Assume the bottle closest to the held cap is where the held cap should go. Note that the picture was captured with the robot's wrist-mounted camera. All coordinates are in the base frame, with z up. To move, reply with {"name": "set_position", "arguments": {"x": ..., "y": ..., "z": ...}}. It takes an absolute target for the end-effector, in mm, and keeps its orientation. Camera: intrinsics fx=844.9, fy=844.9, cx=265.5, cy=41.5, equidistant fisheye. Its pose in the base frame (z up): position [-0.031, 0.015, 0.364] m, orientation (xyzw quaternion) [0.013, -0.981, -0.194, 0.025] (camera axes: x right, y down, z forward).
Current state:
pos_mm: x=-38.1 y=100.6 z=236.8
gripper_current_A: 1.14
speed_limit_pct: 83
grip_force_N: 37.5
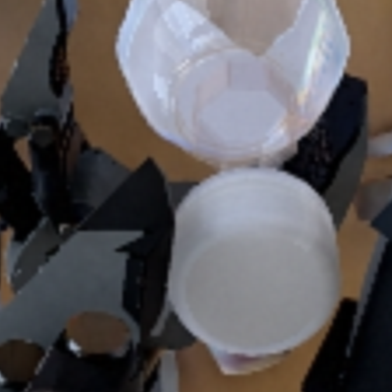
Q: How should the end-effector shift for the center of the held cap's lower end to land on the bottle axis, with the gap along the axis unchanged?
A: {"name": "set_position", "arguments": {"x": -37.6, "y": 97.5, "z": 236.8}}

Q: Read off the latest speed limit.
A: 83%
